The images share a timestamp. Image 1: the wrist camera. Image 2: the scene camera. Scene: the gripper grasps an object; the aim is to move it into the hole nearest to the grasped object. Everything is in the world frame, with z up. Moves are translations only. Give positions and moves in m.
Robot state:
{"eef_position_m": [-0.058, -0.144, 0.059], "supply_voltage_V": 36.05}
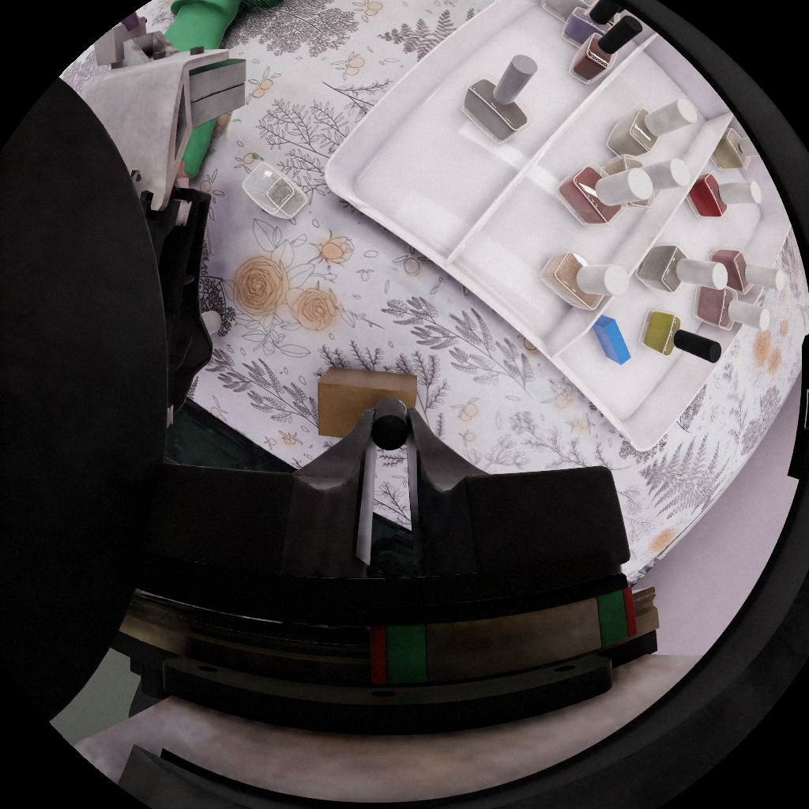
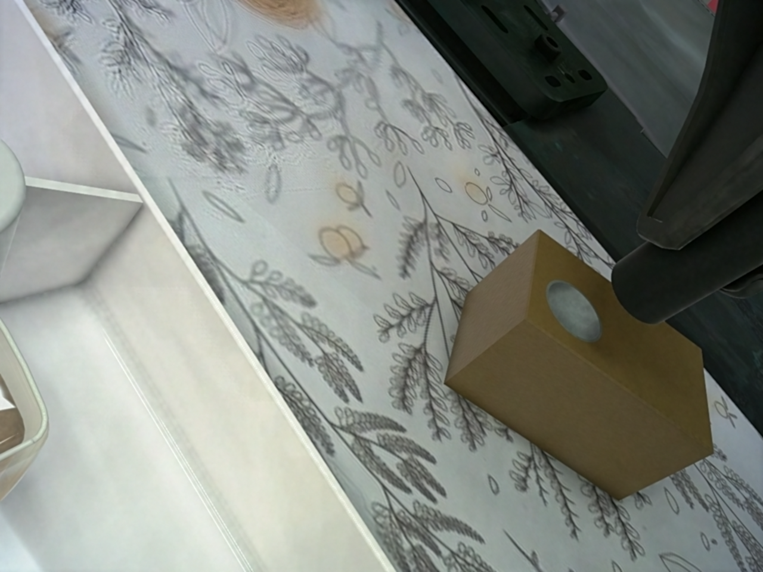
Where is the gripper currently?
[-0.058, -0.144, 0.059]
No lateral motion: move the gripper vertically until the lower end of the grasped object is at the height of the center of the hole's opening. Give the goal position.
[-0.058, -0.144, 0.040]
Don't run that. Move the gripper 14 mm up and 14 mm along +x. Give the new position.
[-0.044, -0.144, 0.073]
